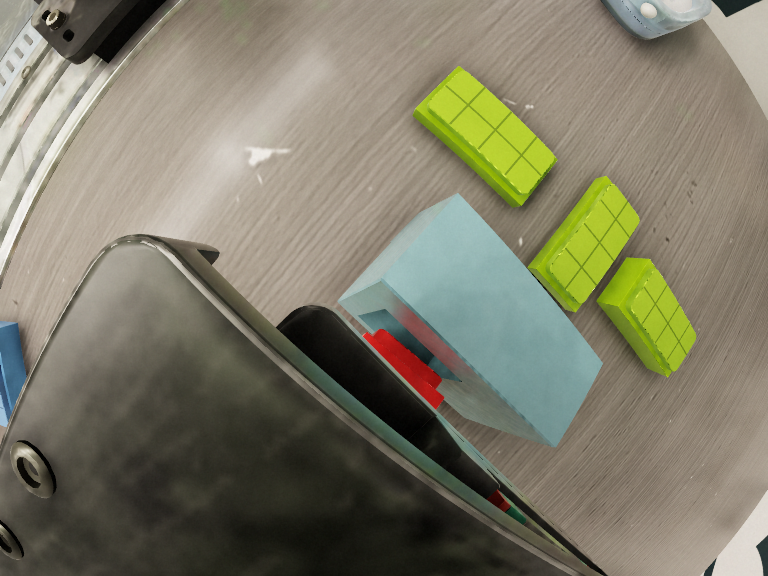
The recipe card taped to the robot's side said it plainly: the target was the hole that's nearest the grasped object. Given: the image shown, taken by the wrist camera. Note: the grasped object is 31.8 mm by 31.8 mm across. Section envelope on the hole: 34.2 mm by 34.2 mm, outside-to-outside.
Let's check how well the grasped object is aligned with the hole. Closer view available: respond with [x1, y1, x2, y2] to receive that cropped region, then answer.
[310, 260, 500, 450]
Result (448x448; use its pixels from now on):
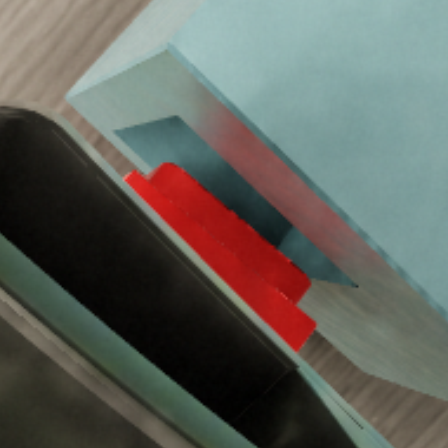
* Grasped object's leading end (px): (220, 228)
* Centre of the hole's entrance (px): (225, 203)
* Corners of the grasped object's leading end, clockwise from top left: (136, 181), (170, 155), (320, 283), (260, 286)
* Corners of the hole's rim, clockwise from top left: (111, 131), (177, 115), (360, 288), (259, 267)
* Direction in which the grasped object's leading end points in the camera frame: [0.62, -0.71, 0.33]
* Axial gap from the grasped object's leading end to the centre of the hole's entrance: 2.9 mm
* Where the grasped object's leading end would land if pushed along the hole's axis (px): (232, 213)
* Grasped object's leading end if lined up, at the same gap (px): (212, 218)

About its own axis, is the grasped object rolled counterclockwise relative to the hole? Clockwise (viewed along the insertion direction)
Yes

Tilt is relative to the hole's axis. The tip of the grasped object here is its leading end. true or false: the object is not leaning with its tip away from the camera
false

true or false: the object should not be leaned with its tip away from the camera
true

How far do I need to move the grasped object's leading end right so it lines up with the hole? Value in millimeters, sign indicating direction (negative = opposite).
-1.8

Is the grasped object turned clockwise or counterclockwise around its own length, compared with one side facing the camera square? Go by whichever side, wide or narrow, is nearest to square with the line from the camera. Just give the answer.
Clockwise
